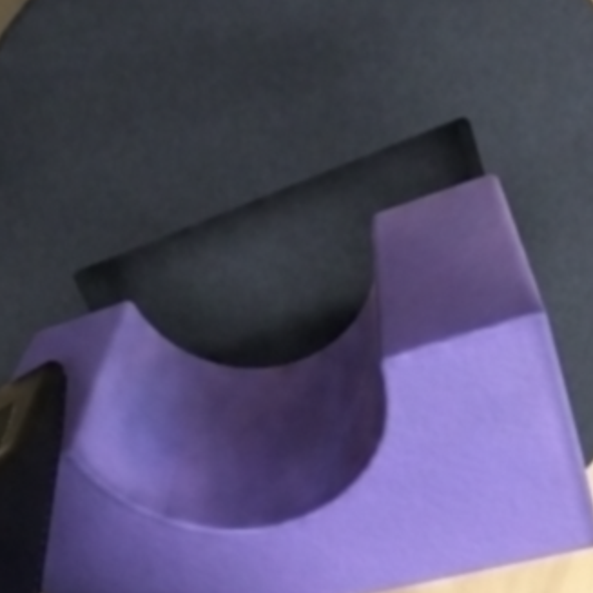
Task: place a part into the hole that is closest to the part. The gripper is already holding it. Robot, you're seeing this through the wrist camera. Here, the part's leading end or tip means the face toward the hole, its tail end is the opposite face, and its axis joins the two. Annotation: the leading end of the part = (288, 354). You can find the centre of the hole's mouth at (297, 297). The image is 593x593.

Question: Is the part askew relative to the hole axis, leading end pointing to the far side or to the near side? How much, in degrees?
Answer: near side, 13.7 deg

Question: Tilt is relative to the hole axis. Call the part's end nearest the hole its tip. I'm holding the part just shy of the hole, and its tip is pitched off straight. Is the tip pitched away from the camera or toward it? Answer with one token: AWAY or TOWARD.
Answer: TOWARD

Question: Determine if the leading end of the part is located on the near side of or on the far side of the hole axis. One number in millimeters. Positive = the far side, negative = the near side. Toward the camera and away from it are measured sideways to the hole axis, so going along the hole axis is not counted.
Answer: 0
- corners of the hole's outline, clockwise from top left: (70, 273), (468, 114), (527, 323), (157, 449)
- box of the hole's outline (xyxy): [70, 114, 527, 449]
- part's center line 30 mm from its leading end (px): (276, 478)
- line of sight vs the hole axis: 15.9 deg
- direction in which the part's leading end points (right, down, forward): [0.08, -0.62, 0.78]
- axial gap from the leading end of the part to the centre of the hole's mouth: 32 mm
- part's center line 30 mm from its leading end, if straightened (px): (280, 433)
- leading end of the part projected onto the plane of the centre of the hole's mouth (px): (294, 298)
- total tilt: 13.7 deg
